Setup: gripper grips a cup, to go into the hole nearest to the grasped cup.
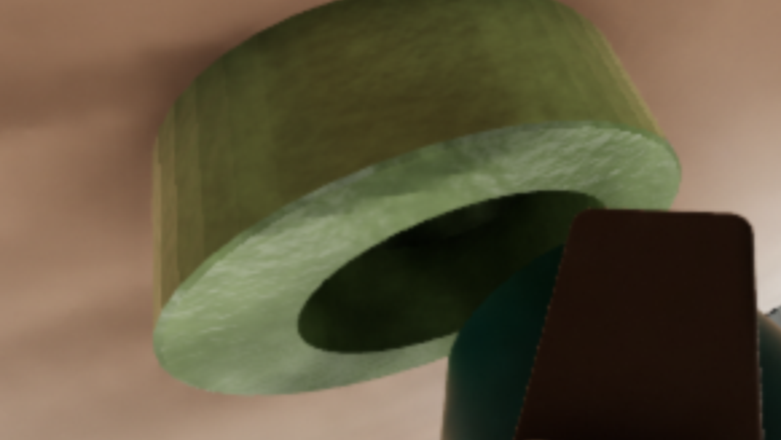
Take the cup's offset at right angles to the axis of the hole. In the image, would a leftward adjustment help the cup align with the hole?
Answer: Yes
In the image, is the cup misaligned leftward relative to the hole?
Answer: No
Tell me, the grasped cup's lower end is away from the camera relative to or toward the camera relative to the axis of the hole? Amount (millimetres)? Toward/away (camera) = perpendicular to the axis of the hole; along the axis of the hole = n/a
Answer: Away, 2 mm
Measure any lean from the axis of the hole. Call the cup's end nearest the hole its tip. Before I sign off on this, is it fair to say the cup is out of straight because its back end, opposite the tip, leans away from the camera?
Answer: No
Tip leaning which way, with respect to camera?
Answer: Away from the camera.
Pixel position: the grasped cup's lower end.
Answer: (555, 311)
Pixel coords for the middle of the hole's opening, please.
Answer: (473, 277)
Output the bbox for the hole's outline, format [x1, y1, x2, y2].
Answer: [298, 189, 609, 353]
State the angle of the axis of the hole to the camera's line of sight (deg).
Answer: 69 degrees
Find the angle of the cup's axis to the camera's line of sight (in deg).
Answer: 66 degrees
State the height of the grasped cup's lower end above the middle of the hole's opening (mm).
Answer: 12 mm
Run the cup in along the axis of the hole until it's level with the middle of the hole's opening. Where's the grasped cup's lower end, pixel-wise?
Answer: (533, 256)
